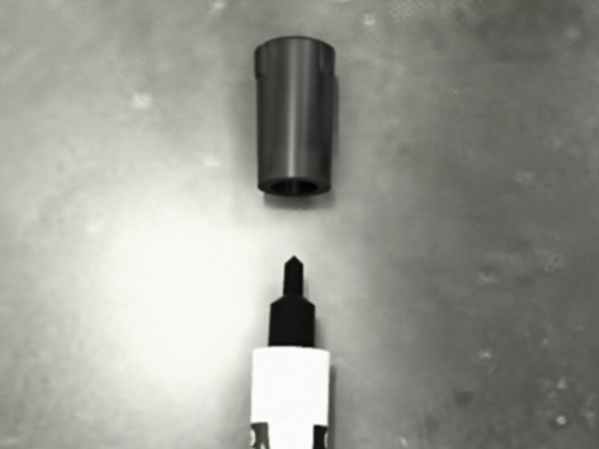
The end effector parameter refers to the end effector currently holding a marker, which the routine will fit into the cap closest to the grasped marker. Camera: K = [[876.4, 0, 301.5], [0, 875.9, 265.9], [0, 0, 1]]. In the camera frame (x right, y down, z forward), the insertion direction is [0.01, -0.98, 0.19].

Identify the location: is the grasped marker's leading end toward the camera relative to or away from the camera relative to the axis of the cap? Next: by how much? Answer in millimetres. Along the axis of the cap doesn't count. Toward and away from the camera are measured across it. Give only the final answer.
toward, 1.6 mm
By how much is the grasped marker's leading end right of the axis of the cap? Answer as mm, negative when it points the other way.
0.1
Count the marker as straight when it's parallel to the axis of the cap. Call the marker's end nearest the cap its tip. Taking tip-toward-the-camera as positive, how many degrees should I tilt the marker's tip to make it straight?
3.1 degrees
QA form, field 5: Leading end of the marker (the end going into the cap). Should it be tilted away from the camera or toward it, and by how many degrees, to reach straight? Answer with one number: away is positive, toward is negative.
-3.1°
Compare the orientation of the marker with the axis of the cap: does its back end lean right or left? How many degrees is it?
left, 1.1 deg
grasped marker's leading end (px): [294, 255]
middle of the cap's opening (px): [294, 187]
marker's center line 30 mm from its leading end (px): [290, 395]
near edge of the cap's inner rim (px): [294, 180]
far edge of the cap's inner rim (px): [294, 193]
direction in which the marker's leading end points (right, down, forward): [0.03, -0.97, 0.24]
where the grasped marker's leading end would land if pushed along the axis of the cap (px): [294, 185]
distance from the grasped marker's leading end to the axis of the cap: 1.6 mm
